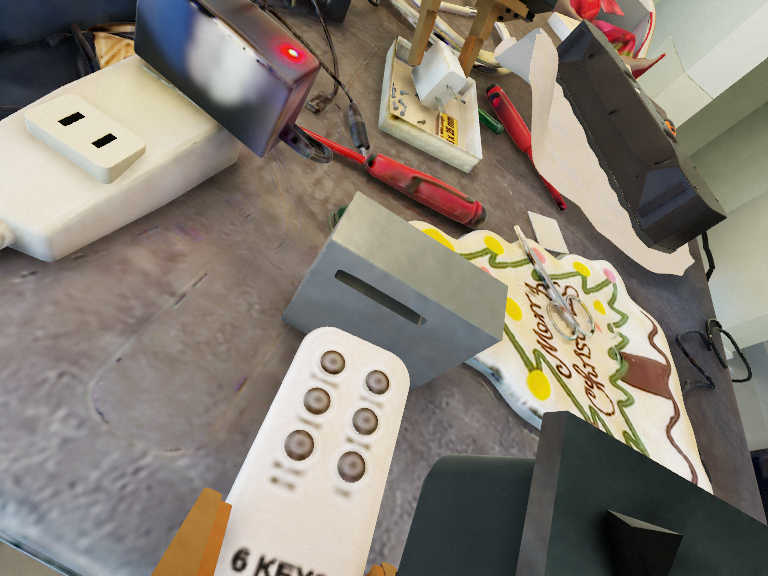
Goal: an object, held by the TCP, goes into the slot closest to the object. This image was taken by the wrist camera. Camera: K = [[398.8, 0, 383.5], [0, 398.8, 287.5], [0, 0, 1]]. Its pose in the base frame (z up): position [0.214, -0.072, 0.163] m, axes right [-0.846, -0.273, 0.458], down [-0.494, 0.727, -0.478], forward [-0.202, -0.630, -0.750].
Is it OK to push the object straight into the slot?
No. Roll the object 7° clockwise, as seen from its tail end. Then guide it straight in.
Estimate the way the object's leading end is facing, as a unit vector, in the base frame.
[0.01, -1.00, 0.00]
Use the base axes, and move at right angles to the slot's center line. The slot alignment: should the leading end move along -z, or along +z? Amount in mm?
0.2 mm -z
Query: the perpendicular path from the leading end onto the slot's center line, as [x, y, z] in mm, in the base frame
[-0.5, 0.0, -0.2]
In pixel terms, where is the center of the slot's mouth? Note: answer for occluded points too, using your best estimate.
(381, 298)
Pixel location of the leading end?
(364, 342)
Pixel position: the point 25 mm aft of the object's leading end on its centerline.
(339, 411)
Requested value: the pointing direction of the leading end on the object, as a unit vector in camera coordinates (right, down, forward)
[0.26, -0.73, 0.63]
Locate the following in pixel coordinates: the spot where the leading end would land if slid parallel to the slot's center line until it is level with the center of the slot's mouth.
(380, 297)
